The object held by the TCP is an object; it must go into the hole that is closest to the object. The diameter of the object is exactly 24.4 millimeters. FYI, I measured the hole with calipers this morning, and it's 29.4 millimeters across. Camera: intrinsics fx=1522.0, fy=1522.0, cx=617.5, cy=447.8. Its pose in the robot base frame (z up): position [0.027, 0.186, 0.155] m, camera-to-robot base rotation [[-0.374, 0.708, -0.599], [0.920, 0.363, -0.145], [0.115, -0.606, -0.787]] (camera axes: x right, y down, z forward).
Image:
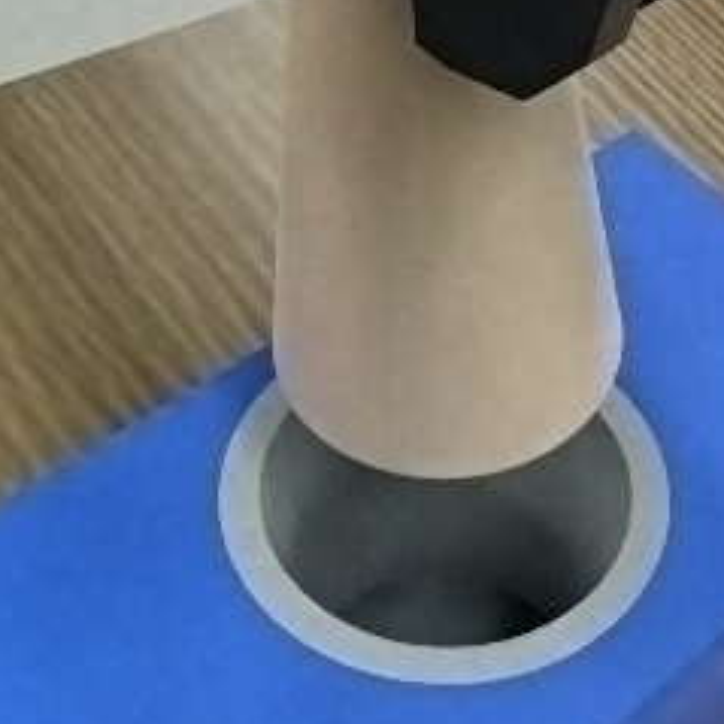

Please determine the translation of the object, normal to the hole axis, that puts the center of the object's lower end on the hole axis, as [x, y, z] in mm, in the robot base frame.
[0.0, 0.5, 0.0]

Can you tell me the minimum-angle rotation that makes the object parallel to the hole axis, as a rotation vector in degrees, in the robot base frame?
[-3, -4, 0]

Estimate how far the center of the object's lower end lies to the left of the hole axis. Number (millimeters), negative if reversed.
0

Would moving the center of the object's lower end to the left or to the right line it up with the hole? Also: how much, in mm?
0 mm

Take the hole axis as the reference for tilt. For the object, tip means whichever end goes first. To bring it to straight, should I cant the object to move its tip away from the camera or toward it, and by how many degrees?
Tip toward the camera, 2.9°

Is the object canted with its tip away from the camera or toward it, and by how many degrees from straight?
Tip away from the camera, 2.9°

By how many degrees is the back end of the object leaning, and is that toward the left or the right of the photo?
4.1°, toward the left.

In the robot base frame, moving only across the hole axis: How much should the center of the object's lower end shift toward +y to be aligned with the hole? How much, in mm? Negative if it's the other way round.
0

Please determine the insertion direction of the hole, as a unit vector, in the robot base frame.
[0.00, 0.00, -1.00]

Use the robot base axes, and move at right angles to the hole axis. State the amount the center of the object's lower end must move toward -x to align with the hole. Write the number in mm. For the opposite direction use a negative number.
0
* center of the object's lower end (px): [449, 338]
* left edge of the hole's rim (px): [259, 477]
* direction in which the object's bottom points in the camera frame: [-0.05, 0.57, 0.82]
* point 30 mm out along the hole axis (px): [461, 210]
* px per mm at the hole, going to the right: 12.7
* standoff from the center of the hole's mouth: 17 mm
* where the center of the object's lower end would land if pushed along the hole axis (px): [443, 483]
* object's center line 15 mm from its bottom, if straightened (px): [456, 180]
